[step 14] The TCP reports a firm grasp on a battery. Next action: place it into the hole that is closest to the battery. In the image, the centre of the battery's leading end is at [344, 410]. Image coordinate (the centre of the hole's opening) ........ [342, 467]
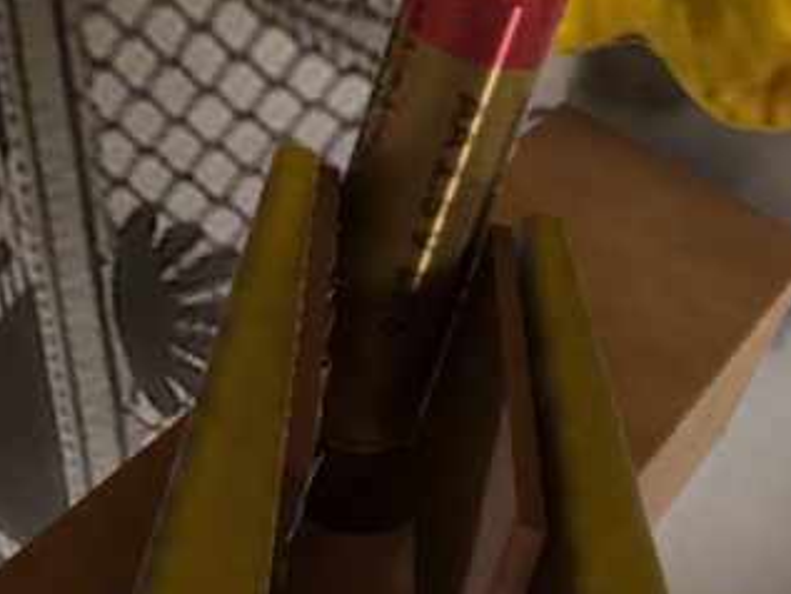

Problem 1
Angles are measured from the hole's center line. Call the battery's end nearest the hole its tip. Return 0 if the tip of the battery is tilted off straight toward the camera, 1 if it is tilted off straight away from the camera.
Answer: 0
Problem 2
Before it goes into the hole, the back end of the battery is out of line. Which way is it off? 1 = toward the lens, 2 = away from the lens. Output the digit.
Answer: 2
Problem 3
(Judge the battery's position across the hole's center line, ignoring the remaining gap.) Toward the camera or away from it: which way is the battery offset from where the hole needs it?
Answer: Away
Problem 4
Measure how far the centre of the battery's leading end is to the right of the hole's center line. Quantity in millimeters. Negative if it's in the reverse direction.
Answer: -1.7
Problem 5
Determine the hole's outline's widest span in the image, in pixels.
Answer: 174 px
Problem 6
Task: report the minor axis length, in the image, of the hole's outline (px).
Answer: 121 px
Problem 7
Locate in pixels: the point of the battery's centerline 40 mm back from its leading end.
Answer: [470, 42]
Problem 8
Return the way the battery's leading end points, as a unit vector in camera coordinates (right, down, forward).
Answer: [-0.26, 0.88, 0.40]
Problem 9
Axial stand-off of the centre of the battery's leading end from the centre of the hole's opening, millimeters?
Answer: 4.4 mm
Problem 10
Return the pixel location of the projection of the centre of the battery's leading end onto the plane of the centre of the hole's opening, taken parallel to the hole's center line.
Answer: [332, 442]
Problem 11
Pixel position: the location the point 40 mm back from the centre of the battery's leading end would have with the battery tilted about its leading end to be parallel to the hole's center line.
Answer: [462, 72]
